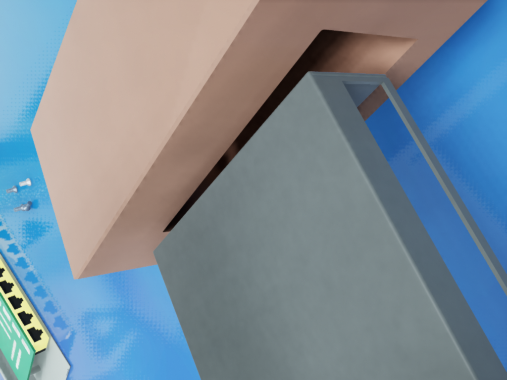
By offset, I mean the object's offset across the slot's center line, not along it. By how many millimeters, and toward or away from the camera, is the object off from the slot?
4.3 mm toward the camera.
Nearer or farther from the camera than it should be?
nearer
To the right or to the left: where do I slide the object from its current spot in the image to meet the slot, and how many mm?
To the right, 6.5 mm
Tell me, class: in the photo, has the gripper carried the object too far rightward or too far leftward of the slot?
It has carried it too far leftward.
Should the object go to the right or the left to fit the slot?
It should go to the right.
